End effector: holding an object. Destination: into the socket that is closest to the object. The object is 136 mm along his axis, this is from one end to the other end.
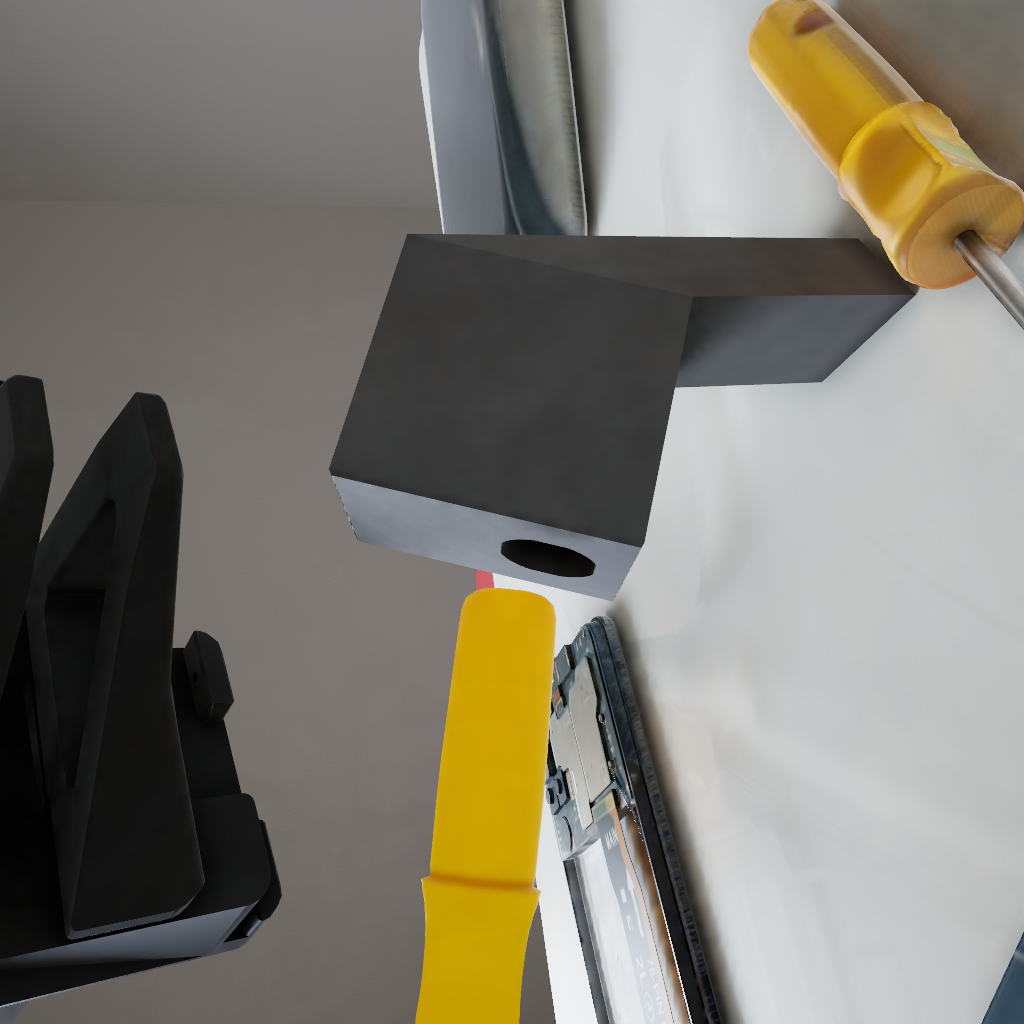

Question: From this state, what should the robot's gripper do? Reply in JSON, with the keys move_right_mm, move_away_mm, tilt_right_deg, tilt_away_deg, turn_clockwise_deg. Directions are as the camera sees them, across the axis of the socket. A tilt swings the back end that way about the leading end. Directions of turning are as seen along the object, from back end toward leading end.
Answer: {"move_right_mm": 3.3, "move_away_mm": 7.3, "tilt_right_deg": -8, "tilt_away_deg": -1, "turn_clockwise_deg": 0}
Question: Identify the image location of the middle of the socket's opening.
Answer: (547,559)
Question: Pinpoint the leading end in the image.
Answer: (510,595)
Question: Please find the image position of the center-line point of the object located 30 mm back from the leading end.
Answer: (483,875)
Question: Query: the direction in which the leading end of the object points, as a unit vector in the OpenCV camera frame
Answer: [0.10, -0.94, 0.32]
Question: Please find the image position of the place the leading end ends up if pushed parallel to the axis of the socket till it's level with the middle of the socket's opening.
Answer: (525,534)
